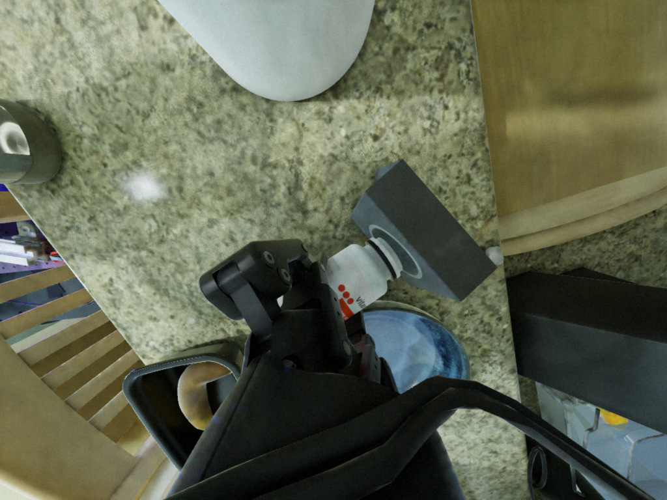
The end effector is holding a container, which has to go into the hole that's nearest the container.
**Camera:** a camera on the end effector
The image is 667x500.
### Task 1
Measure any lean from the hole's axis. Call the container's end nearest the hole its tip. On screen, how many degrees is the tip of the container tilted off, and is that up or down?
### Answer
8°, down
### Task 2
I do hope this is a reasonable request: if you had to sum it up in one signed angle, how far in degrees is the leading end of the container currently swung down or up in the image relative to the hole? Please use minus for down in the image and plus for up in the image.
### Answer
-8°
